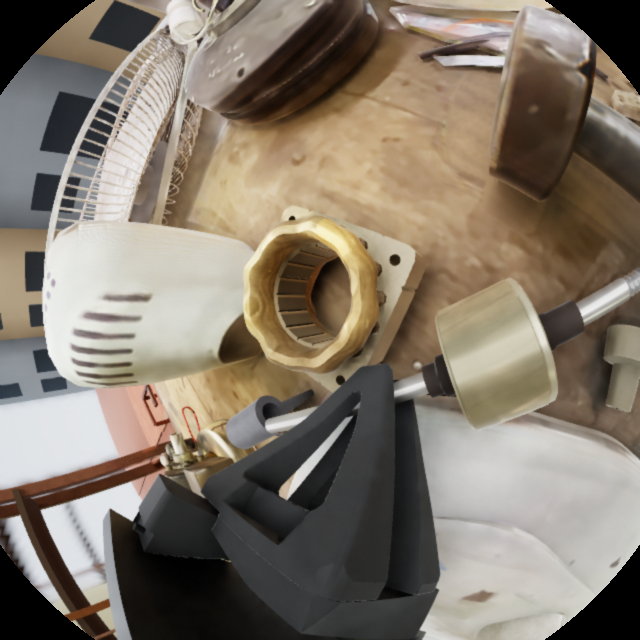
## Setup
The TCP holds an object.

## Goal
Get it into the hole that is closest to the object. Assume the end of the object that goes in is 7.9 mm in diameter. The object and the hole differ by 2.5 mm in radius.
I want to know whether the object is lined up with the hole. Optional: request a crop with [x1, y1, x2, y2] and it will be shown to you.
[230, 380, 330, 480]
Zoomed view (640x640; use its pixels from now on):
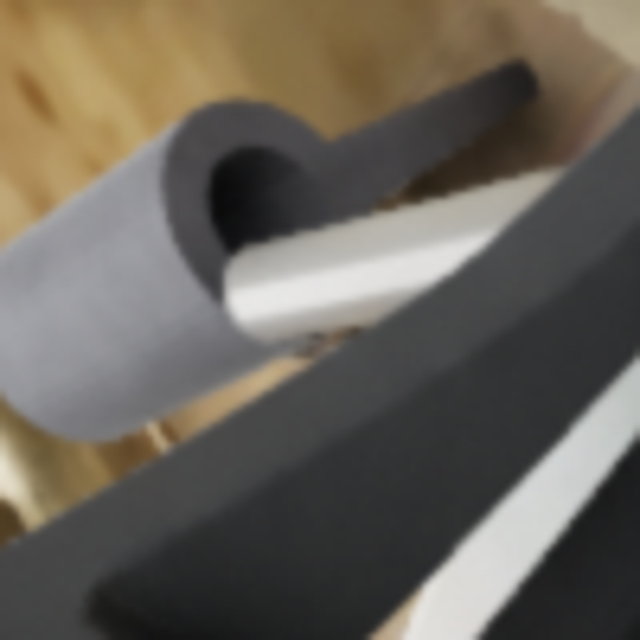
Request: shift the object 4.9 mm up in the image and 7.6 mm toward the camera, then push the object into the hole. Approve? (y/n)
No. That move goes the wrong way. Tilt the object's rear end 11° up in the image, pivoting on its leading end. Move the object 4.9 mm up in the image and 7.6 mm away from the camera. Then guide it straight in.
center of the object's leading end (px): (254, 295)
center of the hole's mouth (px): (272, 215)
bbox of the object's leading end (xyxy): [215, 247, 291, 343]
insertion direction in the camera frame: [-0.67, 0.57, 0.47]
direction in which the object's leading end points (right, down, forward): [-0.76, 0.40, 0.51]
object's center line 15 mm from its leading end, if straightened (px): (365, 232)
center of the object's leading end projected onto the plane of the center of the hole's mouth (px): (245, 300)
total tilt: 12°
